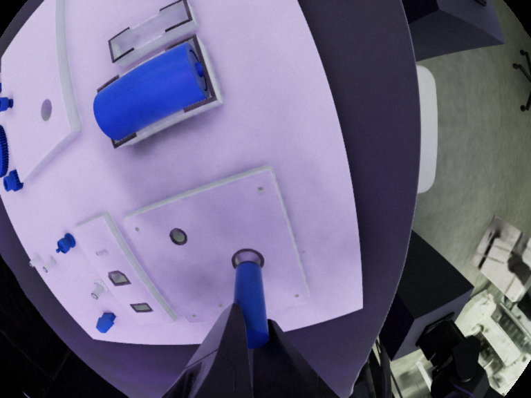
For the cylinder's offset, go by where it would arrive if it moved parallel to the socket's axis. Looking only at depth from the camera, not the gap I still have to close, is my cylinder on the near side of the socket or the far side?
It's on the near side.

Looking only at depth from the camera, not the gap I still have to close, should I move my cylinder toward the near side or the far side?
Toward the far side.

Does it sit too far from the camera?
No.

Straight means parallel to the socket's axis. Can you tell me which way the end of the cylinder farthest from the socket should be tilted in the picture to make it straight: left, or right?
Left

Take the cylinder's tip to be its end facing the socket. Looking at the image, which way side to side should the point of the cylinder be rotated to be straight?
Right

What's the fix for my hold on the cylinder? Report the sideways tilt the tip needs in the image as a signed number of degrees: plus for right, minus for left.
2.3°
